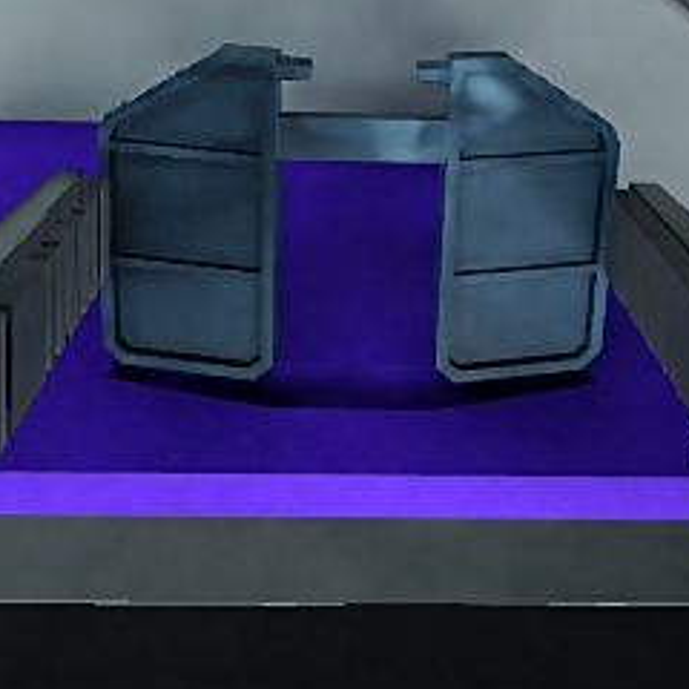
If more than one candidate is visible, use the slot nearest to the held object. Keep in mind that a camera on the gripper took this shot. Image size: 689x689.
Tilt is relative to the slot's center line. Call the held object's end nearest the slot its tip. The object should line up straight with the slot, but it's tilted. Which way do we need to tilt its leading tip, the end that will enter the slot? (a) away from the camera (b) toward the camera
a
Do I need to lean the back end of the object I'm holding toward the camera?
Yes.
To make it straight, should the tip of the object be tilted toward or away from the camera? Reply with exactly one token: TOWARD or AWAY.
AWAY
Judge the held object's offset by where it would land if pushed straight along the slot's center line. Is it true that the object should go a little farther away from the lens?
Yes
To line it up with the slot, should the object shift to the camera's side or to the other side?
the other side
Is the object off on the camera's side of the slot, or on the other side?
the camera's side
